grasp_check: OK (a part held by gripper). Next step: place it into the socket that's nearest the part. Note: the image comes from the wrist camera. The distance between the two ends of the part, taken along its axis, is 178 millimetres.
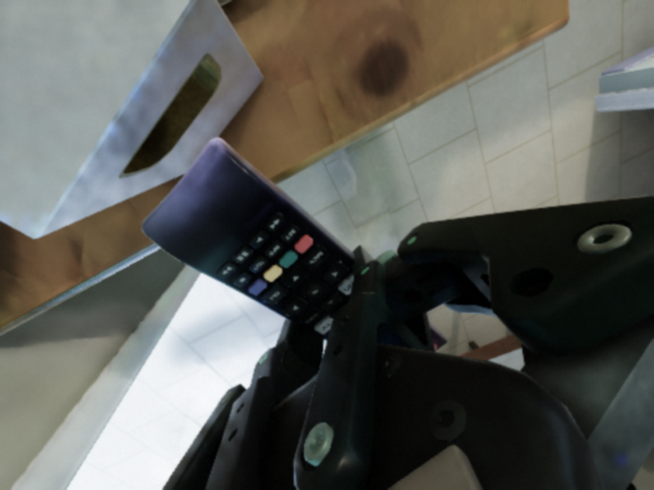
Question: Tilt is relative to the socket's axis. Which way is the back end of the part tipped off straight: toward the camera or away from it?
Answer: The back end is tipped away from the camera.

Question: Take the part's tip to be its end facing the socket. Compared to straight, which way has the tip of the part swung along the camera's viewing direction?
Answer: Toward the camera
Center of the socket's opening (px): [177, 121]
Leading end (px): [177, 178]
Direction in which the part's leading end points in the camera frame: [-0.65, -0.55, -0.52]
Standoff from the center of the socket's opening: 11 mm
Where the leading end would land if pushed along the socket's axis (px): [146, 154]
